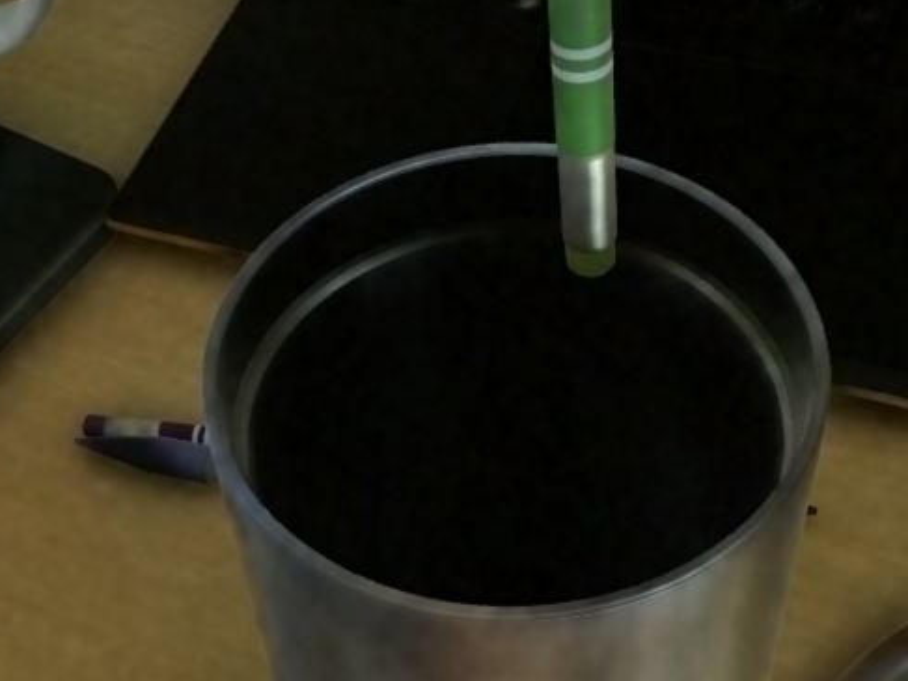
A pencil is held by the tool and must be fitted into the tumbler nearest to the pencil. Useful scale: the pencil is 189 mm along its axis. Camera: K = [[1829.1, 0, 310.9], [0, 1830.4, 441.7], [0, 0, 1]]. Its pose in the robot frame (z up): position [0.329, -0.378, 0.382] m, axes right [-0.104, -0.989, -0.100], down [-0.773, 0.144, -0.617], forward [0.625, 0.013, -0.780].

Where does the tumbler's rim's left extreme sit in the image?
(215, 355)

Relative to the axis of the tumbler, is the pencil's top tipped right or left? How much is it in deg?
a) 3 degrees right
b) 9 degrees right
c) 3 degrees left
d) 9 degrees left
c

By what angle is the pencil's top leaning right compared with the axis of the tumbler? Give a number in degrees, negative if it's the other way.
-3

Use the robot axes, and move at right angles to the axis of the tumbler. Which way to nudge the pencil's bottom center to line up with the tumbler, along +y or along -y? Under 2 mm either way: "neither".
+y

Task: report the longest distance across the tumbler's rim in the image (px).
601

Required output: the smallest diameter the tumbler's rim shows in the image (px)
451

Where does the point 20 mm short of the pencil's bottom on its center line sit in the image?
(585, 136)

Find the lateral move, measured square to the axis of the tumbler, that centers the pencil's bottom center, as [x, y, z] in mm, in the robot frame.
[-7.3, 11.8, 0.0]

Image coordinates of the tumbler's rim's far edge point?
(513, 148)

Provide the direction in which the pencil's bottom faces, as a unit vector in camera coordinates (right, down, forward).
[0.14, 0.70, 0.70]

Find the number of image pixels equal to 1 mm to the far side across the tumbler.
6.0

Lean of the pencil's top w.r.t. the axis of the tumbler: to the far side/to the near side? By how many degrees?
7 degrees to the far side

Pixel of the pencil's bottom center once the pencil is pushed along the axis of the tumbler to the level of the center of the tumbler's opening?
(590, 299)

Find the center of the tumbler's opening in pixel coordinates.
(509, 354)

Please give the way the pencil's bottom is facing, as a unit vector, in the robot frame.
[-0.12, -0.03, -0.99]

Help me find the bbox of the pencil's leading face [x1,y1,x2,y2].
[566, 250, 615, 281]

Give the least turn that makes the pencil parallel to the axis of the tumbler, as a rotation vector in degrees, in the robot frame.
[2, -7, 0]

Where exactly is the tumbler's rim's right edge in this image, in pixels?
(816, 353)

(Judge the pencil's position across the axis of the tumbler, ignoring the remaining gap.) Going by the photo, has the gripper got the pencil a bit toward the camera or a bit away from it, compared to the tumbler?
A bit away from the camera, 9.4 mm.

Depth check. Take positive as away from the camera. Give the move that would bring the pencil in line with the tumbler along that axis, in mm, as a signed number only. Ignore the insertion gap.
-9.4

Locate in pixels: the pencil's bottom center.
(591, 265)

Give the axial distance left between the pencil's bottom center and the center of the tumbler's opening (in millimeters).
6.3
